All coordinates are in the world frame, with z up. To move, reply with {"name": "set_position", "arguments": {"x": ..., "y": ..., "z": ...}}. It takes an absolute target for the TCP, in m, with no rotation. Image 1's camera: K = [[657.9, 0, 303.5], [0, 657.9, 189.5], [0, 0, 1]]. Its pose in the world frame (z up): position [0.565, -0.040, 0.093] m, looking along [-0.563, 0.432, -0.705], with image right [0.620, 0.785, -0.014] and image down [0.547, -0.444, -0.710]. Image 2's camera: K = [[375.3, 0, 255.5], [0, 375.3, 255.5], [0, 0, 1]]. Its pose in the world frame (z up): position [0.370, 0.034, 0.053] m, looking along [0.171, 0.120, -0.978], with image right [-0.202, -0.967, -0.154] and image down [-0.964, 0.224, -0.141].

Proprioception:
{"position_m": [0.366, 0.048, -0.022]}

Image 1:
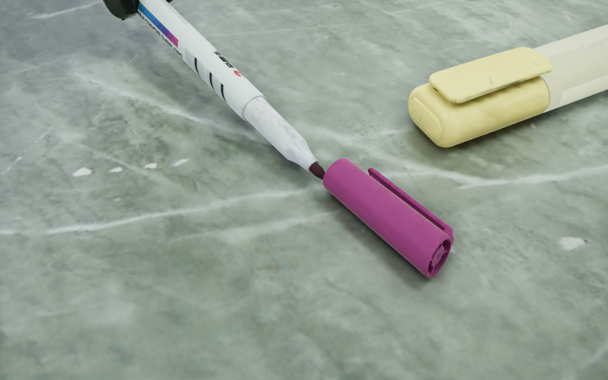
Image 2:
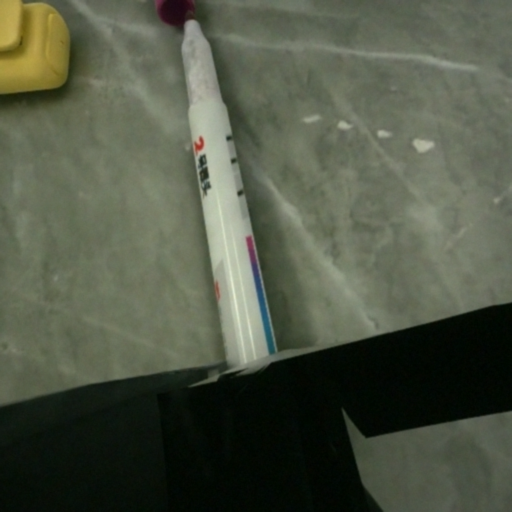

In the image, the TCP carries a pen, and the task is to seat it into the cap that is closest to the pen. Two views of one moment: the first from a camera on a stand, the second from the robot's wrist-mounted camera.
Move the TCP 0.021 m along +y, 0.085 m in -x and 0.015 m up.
{"name": "set_position", "arguments": {"x": 0.281, "y": 0.069, "z": -0.007}}
